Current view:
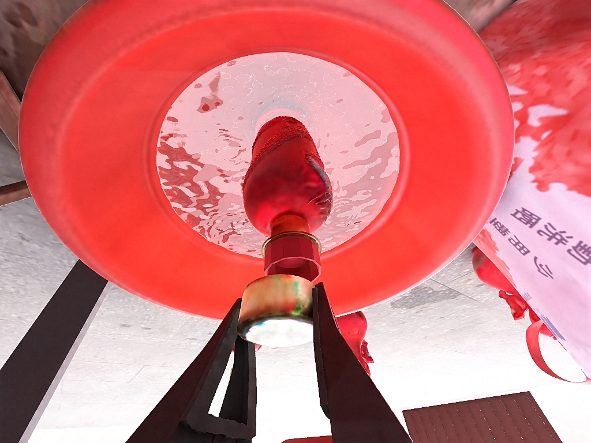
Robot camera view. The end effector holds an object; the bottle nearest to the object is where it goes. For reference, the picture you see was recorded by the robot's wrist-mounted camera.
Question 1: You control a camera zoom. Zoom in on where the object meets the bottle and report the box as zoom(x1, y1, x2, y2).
zoom(190, 240, 350, 400)
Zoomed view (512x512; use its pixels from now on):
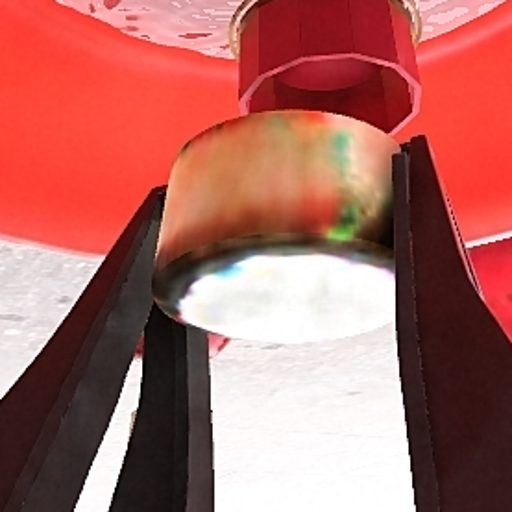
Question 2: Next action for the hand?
Tilt the object's rear end 3 degrees farther from the camera, pivoting on its leading end. Move the object 8.8 mm right and 7.1 mm farther from the camera. Then push it straight on.
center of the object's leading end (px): (291, 175)
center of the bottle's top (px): (330, 107)
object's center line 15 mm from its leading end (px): (291, 253)
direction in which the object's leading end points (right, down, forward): [-0.05, -0.68, 0.73]
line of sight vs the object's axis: 61 degrees
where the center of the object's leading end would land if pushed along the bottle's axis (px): (288, 92)
